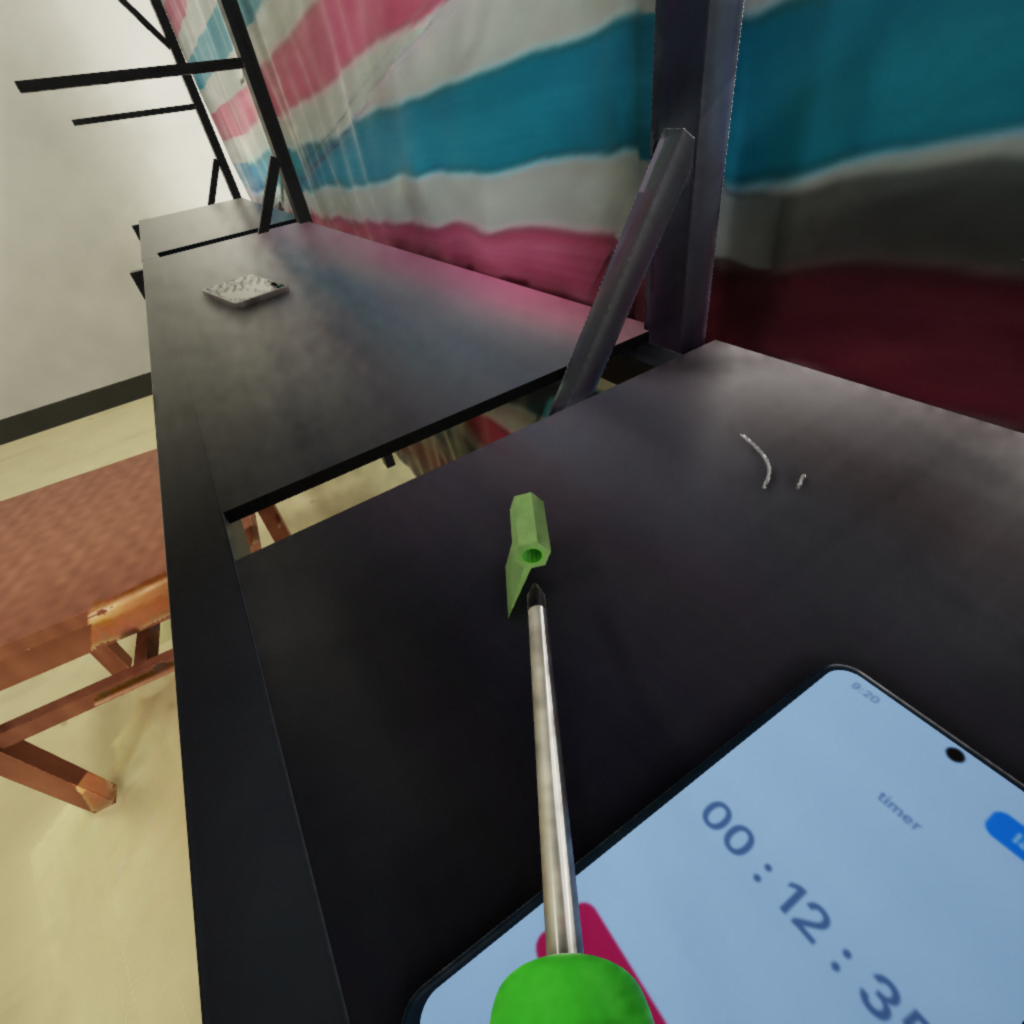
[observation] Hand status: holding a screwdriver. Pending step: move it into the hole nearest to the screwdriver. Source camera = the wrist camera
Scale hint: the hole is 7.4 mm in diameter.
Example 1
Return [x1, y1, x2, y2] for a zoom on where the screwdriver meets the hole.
[440, 470, 620, 650]
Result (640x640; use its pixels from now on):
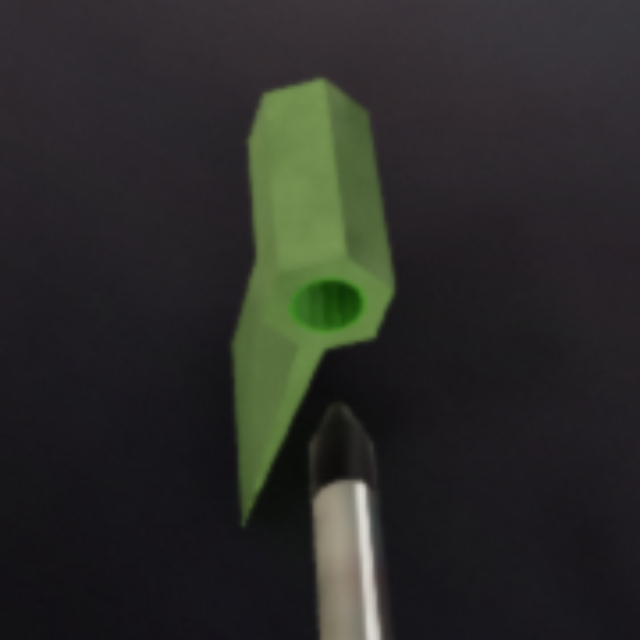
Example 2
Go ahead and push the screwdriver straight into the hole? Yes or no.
No. Swing the screwdriver's rear end 15° away from the camera, pivoting on its leading end. Move the screwdriver 6 mm away from the camera. Then push it straight in.
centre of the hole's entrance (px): [327, 305]
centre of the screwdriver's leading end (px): [337, 409]
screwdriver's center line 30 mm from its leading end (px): [353, 611]
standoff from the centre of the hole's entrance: 20 mm
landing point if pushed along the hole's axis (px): [322, 267]
